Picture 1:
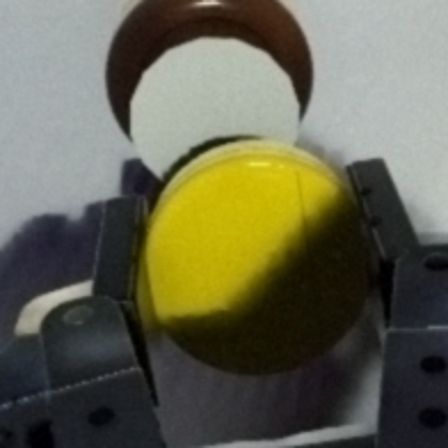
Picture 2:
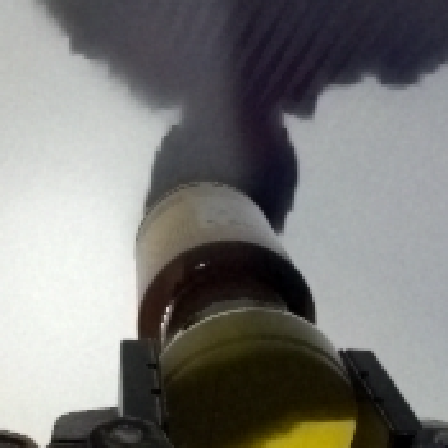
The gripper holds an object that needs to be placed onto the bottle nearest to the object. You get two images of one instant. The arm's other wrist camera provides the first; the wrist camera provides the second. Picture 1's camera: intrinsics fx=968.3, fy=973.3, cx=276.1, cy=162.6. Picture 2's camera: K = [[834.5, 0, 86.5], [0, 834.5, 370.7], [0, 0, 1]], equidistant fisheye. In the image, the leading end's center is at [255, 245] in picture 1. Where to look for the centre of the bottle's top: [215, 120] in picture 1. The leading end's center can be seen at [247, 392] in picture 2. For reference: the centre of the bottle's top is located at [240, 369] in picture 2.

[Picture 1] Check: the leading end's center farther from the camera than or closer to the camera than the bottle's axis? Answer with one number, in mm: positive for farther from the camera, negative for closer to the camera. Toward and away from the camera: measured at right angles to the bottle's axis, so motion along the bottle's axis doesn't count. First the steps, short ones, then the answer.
Picture 1: leading end at [255, 245], bottle at [215, 120]
Picture 2: leading end at [247, 392], bottle at [240, 369]
Let g be the gap along the axis, d the offset away from picture 1's camera, and s the offset to the right in picture 1
s ≈ 4.7 mm
In picture 1 it looks 23.7 mm out along the axis: 0.36 g + 0.93 d - 0.03 s = 23.7
In picture 2 it looks 4.8 mm out along the axis: 0.44 g - 0.83 d - 0.35 s = 4.8
Solving: g = 36.4 mm, d = 11.5 mm
Final answer: 11.5

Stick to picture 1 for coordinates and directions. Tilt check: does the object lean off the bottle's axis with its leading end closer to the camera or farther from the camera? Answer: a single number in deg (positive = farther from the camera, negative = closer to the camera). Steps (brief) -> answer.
If it were straight, the object would be seen about 29° from end-on
It's seen about 17° from end-on
Its tail end leans 29 - 17 = 12° closer to the camera, so its leading end points farther from the camera
Final answer: 12
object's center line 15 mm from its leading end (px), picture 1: [258, 271]
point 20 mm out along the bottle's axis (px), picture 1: [218, 157]
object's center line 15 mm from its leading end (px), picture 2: [256, 441]
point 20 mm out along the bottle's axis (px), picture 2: [251, 406]
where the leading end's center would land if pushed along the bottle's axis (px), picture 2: [227, 324]
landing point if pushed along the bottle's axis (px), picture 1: [243, 166]
